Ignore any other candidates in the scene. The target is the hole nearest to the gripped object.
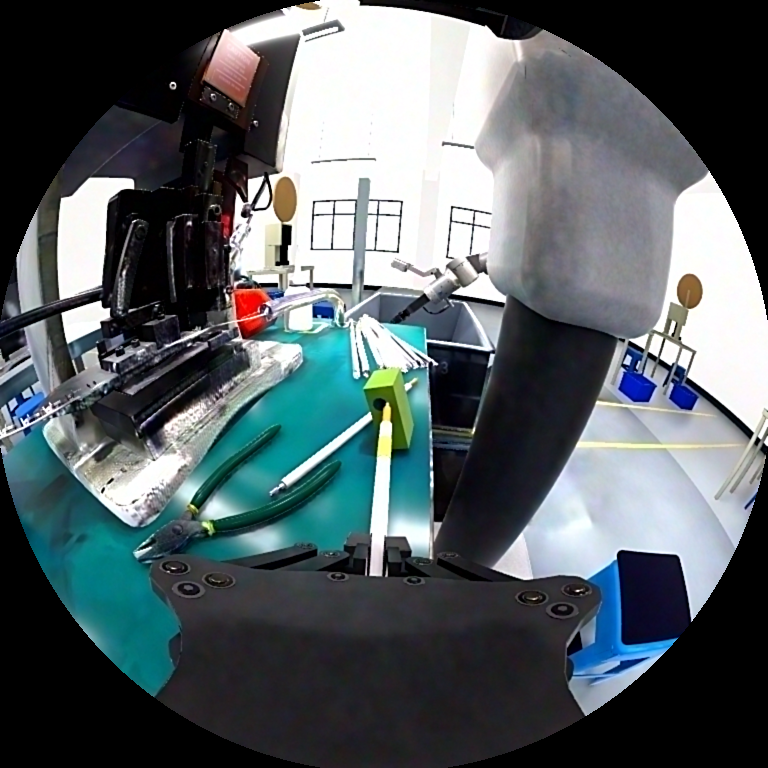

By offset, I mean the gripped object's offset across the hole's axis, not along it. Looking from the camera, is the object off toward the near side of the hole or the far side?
Near side
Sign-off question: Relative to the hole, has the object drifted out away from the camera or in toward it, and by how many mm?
In toward the camera, 5.0 mm
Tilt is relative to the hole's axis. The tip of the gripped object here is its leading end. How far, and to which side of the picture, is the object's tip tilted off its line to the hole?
10° to the left
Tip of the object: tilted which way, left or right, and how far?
10° to the left
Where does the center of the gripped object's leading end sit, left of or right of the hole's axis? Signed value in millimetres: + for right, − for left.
4.8
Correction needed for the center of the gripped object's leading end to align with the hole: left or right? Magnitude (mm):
left, 4.8 mm
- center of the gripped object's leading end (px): (387, 403)
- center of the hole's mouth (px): (380, 404)
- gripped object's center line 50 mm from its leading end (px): (384, 451)
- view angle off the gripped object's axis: 34 degrees
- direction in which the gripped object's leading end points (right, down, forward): [0.05, -0.49, 0.87]
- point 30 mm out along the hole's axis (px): (369, 427)
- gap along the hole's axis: 2.7 mm
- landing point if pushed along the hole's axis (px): (388, 401)
